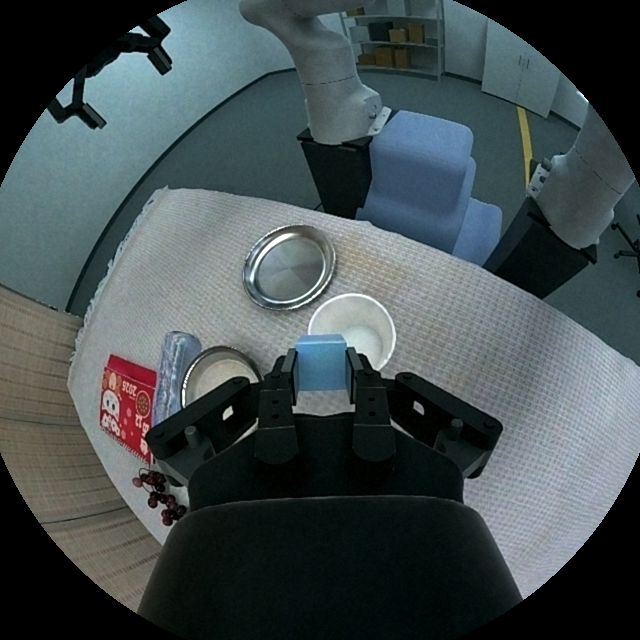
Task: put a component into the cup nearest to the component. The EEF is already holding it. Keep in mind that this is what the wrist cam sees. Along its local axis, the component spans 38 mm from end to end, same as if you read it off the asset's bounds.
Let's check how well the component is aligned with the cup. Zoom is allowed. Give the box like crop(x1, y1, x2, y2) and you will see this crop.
crop(230, 260, 460, 490)
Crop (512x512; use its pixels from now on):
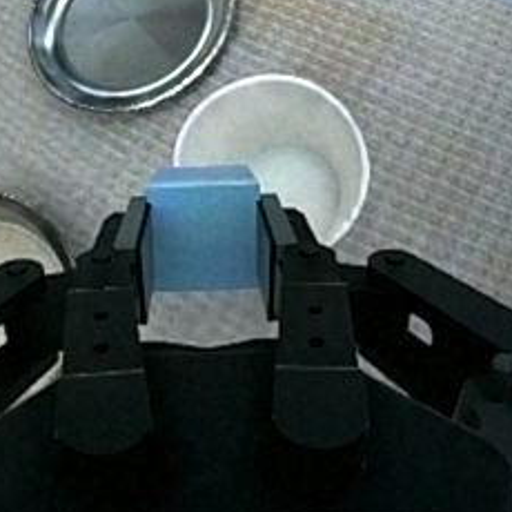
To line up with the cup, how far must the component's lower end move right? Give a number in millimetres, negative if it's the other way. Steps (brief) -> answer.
Lower end at (203, 210), cup at (268, 167)
Gap along the axis ≈ 14.1 mm
Pushed straight in, it lands at (212, 215)
Its miss has a component of 56.9 px left
Scale that way ≈ 2.61 px/mm
Offset = 56.9 / 2.61 = 21.8 mm
Answer: 21.8
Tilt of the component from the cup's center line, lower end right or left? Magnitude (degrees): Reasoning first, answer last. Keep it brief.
Lower end at (203, 210)
30 mm back along its center line: (204, 232)
If it were straight, that would be at (181, 195)
The difference has a component of 21.1 px right
At about 3.24 px/mm, that's 21.1 / 3.24 = 6.5 mm
Its tail end leans asin(6.5 / 30) = 13° that way, so its lower end points left
Answer: left, 13 degrees
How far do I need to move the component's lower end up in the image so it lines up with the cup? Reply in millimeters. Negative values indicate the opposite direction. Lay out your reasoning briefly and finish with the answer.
Lower end at (203, 210), cup at (268, 167)
Gap along the axis ≈ 14.1 mm
Pushed straight in, it lands at (212, 215)
Its miss has a component of 45.4 px down in the image
Scale that way ≈ 2.59 px/mm
Offset = 45.4 / 2.59 = 17.5 mm
Answer: 17.5
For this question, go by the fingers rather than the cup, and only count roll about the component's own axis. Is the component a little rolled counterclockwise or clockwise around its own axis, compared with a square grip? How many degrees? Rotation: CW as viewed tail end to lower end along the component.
counterclockwise, 1 degree
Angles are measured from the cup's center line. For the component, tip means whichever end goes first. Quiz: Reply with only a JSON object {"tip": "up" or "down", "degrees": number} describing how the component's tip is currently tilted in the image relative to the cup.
{"tip": "up", "degrees": 21}
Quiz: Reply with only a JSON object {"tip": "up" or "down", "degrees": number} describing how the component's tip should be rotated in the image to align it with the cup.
{"tip": "down", "degrees": 21}
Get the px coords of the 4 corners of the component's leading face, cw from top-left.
(156, 167), (248, 164), (250, 251), (160, 254)
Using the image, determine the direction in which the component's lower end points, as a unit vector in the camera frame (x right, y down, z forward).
[0.00, -0.08, 1.00]
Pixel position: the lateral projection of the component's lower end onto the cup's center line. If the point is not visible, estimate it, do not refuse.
(263, 158)
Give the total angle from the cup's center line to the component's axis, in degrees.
25 degrees
